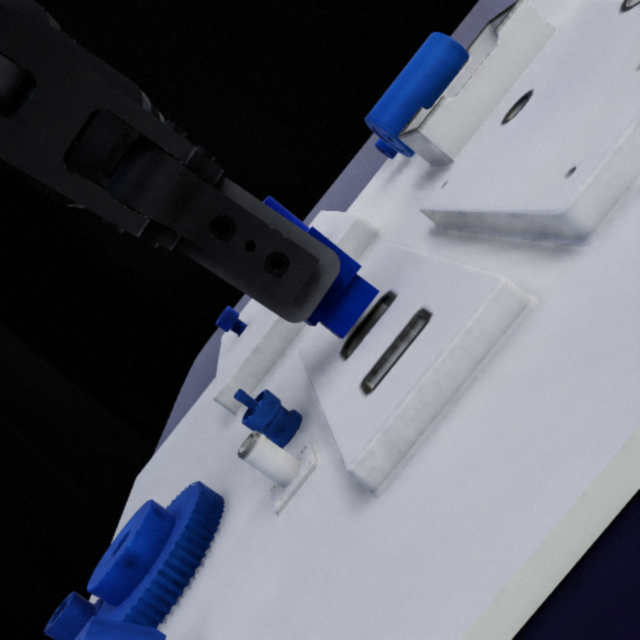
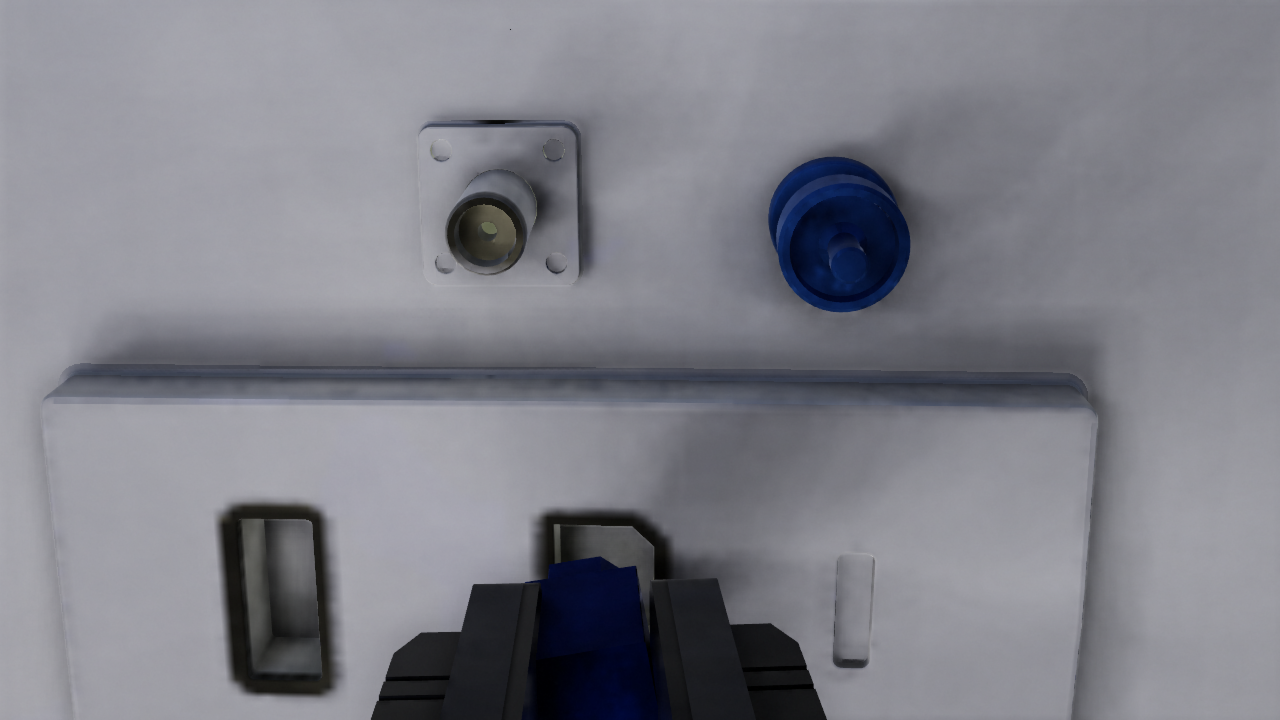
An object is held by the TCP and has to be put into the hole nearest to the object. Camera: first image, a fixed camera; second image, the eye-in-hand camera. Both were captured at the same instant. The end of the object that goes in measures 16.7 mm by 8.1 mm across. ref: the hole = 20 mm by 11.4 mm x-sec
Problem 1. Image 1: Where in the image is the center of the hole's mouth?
(367, 324)
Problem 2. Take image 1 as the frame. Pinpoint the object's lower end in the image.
(358, 315)
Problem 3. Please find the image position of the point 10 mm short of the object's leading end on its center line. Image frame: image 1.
(330, 293)
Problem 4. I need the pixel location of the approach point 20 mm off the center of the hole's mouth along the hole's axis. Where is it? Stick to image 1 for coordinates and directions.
(311, 280)
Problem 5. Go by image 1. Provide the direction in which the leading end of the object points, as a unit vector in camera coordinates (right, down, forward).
[0.78, 0.62, 0.11]
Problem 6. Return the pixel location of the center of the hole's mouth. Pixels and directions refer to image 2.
(604, 606)
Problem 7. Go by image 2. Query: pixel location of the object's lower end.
(596, 625)
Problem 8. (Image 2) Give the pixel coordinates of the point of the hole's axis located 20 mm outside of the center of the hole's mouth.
(595, 694)
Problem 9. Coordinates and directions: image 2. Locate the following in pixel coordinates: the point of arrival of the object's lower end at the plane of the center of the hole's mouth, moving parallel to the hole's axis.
(597, 610)
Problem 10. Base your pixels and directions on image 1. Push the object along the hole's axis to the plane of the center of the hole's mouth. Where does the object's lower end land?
(368, 323)
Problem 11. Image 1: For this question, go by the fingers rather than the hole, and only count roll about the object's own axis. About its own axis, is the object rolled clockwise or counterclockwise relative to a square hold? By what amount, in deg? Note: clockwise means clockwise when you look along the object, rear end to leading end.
Counterclockwise, 9°
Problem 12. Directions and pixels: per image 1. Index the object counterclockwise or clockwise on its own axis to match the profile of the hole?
Clockwise
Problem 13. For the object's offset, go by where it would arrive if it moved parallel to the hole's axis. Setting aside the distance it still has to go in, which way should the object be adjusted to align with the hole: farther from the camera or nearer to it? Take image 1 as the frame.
Farther
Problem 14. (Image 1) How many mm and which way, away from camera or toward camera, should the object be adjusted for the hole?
0.7 mm away from the camera.
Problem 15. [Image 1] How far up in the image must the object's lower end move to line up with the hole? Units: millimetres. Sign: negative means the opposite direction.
-0.5
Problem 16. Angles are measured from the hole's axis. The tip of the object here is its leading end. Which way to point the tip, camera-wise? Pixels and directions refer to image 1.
Away from the camera.
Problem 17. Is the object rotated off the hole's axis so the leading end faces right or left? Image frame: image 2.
Left
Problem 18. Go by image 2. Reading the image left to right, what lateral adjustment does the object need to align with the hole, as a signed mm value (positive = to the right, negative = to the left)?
+0.7 mm
